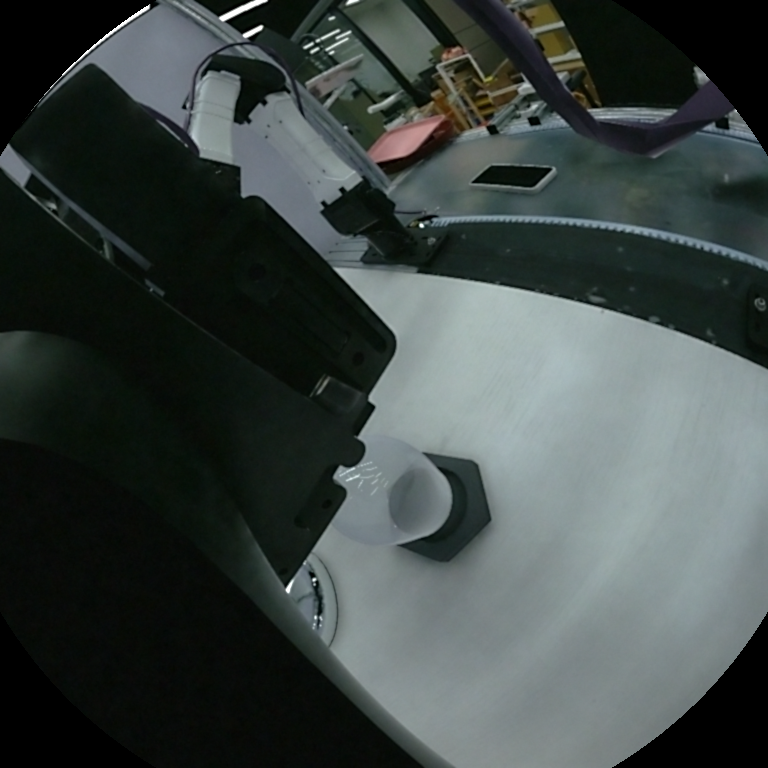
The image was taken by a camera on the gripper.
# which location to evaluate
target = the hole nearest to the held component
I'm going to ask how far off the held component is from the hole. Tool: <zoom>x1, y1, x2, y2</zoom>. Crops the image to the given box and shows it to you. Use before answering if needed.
<zoom>330, 410, 530, 610</zoom>
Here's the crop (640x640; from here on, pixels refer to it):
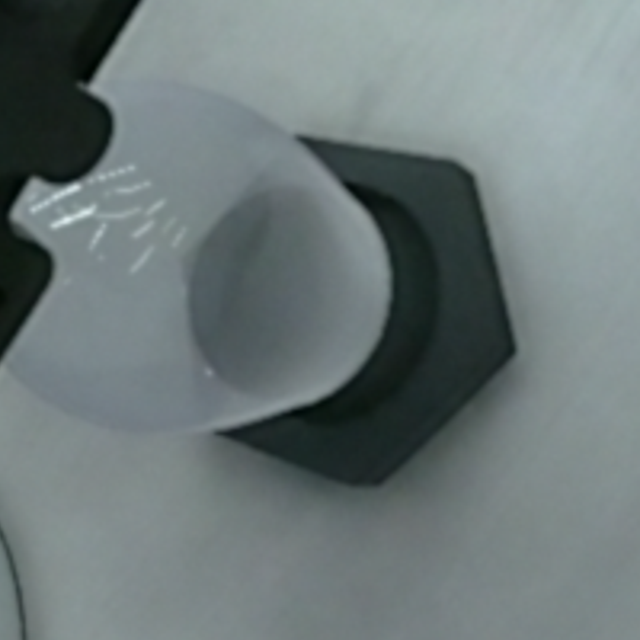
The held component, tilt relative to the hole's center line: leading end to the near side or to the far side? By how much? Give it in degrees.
far side, 4°
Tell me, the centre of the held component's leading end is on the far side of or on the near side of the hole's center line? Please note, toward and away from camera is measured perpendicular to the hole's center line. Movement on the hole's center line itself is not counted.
far side
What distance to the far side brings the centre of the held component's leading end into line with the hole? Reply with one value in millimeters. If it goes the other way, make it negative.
-9.1
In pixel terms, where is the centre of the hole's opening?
[322, 301]
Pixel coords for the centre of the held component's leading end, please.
[281, 291]
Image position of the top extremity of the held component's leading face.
[317, 181]
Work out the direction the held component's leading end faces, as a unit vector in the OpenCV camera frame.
[0.56, 0.43, 0.71]
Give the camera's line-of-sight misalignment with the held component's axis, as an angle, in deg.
29°
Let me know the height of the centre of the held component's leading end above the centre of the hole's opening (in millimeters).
6.8 mm
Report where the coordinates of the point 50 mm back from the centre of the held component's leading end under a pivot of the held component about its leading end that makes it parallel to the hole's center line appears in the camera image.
[166, 253]
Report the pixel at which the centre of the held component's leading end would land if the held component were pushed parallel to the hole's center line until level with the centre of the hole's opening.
[294, 295]
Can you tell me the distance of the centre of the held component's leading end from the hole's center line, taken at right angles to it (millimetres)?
9.1 mm
